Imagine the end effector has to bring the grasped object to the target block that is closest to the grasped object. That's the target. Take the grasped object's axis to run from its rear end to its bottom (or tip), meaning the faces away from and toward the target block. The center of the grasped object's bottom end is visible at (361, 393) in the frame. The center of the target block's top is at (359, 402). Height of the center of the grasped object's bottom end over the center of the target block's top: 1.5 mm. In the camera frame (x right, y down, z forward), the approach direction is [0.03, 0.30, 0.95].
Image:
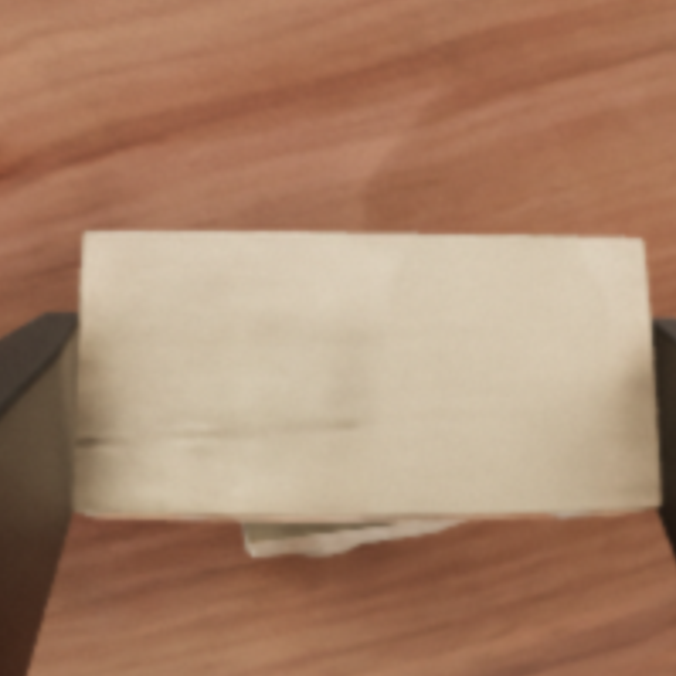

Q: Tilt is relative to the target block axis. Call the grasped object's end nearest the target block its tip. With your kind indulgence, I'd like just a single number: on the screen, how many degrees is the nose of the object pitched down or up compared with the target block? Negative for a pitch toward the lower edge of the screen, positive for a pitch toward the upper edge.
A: +2°

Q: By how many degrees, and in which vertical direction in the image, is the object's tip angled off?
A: 2° up

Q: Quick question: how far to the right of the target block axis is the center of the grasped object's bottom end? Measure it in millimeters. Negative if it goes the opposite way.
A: 0

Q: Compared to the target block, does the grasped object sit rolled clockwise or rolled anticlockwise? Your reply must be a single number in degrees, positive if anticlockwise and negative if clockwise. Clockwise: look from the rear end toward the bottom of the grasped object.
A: -8

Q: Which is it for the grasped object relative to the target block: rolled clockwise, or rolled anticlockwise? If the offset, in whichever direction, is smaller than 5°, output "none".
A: Clockwise

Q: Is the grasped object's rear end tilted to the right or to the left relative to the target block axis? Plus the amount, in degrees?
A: 0°

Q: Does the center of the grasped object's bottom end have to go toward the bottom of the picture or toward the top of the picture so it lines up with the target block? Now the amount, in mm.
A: Down, 1 mm

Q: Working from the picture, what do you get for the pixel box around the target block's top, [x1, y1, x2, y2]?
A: [212, 263, 508, 549]

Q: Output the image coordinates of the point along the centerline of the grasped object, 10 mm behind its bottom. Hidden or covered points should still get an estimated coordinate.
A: (371, 378)

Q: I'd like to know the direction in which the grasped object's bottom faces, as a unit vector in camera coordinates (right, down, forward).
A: [0.03, 0.26, 0.96]

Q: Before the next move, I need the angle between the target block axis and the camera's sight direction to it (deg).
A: 13°

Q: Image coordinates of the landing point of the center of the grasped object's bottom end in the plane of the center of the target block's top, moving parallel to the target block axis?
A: (359, 396)
